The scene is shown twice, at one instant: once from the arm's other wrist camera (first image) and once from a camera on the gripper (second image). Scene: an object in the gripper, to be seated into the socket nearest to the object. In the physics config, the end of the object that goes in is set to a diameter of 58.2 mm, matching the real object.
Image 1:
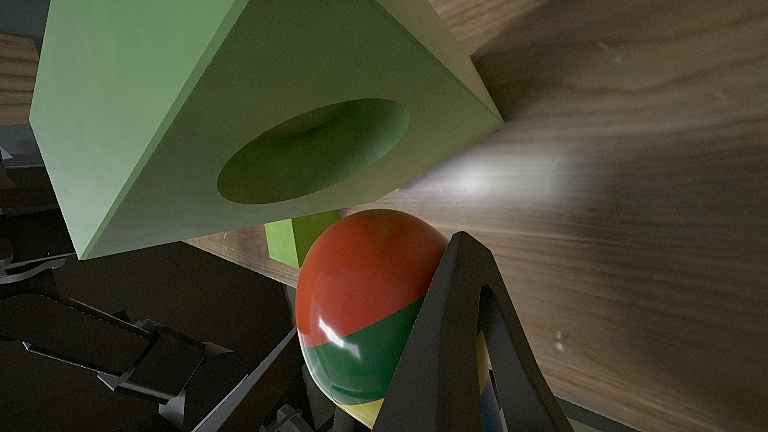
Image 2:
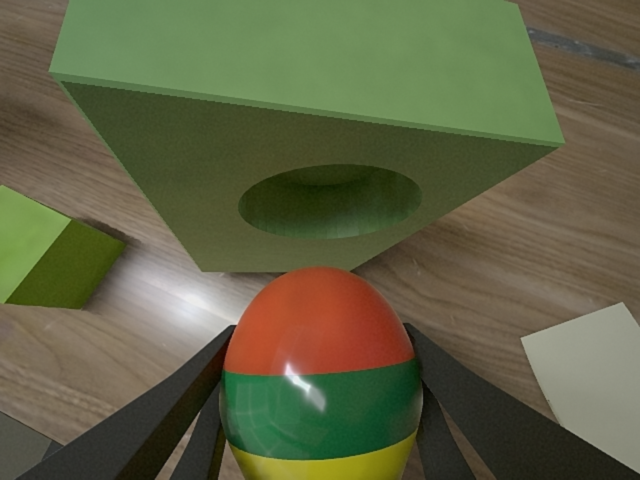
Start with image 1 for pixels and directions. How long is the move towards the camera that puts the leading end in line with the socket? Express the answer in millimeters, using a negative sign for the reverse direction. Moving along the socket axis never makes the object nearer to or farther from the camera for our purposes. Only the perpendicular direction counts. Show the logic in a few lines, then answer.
Image 1: leading end at (346, 217), socket at (322, 161)
Image 2: leading end at (315, 268), socket at (329, 212)
Let g be the gap along the axis, d the offset away from image 1's camera, and s the offset to the right in image 1
s ≈ -0.6 mm
In image 1 it looks 20.3 mm out along the axis: 0.94 g + 0.35 d = 20.3
In image 2 it looks -6.0 mm across the axis (right is positive): -0.82 d + 0.58 s = -6.0
Solving: g = 19.0 mm, d = 6.9 mm
Final answer: 6.9
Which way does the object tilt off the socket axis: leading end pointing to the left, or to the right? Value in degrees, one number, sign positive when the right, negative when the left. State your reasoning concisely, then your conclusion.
Leading end at (346, 217)
30 mm back along its center line: (385, 297)
If it were straight, that would be at (383, 298)
The difference has a component of 1.4 px to the right
At about 3.01 px/mm, that's 1.4 / 3.01 = 0.5 mm
Its tail end leans asin(0.5 / 30) = 1° that way, so its leading end points to the left
Final answer: -1
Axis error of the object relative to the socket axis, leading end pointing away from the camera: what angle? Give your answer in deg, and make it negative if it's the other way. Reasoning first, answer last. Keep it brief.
If it were straight, the object would be seen about 82° from end-on
It's seen about 82° from end-on
Its tail end leans 82 - 82 = 0°
Final answer: 0
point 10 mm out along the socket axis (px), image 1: (335, 188)
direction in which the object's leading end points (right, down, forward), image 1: [-0.44, -0.89, 0.09]
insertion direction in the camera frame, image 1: [-0.43, -0.90, 0.09]
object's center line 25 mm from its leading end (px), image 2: (319, 343)
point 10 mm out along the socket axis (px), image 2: (331, 239)
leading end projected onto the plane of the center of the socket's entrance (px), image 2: (313, 217)
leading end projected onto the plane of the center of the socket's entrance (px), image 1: (324, 168)
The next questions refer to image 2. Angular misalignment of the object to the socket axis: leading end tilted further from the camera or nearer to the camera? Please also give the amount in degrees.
1° nearer
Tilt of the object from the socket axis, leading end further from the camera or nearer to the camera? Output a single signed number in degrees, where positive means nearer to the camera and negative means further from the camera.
1
